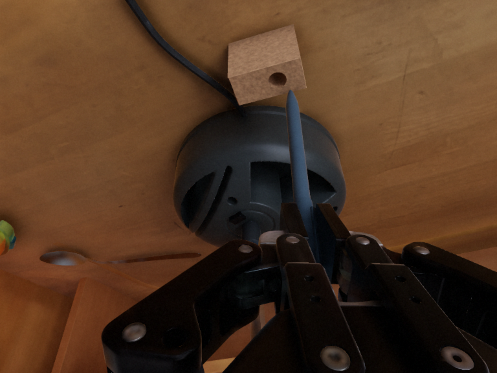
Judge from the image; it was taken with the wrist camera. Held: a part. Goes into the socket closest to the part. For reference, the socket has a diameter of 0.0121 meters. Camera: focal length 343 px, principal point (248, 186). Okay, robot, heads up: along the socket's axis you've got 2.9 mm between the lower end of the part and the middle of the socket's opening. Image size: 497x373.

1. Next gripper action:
Move the part 7.5 mm to the left and 8.1 mm nearer to the camera. Then slide it straight in.
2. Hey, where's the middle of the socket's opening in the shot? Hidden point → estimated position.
(277, 80)
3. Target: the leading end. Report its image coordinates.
(290, 90)
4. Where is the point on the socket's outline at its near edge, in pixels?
(276, 72)
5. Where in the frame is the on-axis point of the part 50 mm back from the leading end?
(296, 143)
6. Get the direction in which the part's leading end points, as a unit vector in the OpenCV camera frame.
[0.01, -0.79, 0.61]
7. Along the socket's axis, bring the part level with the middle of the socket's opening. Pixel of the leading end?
(289, 88)
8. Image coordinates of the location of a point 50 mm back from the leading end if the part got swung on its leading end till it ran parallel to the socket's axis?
(298, 142)
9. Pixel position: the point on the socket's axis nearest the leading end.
(277, 83)
